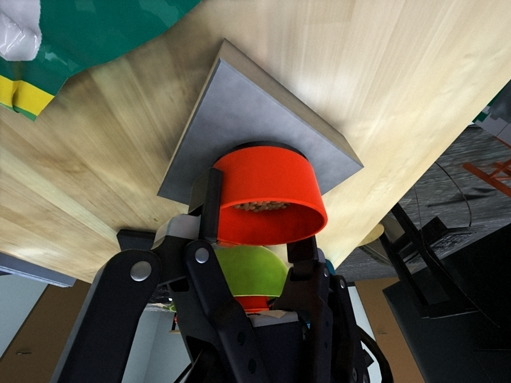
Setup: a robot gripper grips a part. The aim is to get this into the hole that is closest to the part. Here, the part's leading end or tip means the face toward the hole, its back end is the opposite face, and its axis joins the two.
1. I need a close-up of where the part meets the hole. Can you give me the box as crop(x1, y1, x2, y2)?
crop(110, 50, 350, 290)
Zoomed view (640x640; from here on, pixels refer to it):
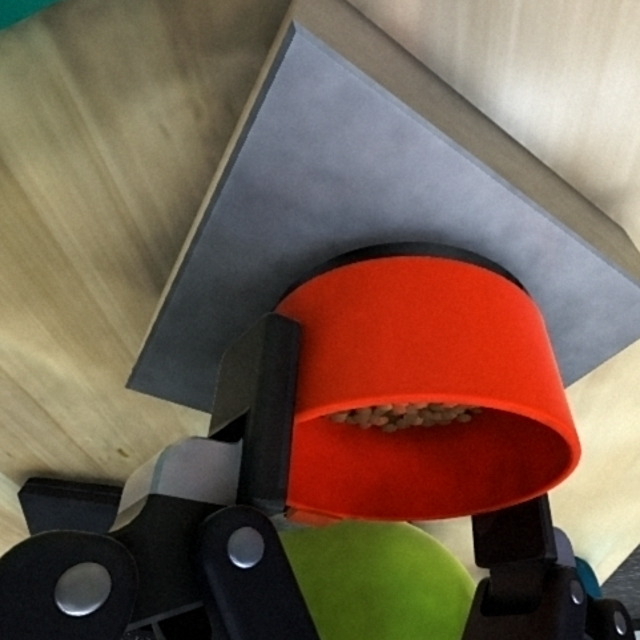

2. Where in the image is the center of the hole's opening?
(402, 359)

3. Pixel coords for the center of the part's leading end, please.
(403, 355)

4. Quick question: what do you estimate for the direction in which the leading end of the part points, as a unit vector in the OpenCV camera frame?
[-0.02, -0.85, 0.53]

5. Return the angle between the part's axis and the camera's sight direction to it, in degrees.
56 degrees

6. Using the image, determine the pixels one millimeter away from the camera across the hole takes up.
2.3

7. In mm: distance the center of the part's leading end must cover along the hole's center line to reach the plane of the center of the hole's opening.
8 mm

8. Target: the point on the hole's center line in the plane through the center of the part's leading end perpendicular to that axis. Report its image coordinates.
(404, 379)

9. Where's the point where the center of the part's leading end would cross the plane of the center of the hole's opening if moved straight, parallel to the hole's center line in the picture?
(401, 335)

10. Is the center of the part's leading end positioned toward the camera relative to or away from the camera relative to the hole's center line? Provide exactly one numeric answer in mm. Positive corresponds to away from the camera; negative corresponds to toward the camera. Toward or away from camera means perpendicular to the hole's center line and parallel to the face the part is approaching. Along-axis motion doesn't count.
-10

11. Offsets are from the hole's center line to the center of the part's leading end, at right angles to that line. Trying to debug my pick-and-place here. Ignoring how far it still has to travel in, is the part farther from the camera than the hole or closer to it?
Closer

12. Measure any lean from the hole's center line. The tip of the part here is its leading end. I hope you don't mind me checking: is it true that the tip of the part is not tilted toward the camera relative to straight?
No

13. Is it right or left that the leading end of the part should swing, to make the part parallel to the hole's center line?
left

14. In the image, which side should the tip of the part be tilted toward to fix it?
Left
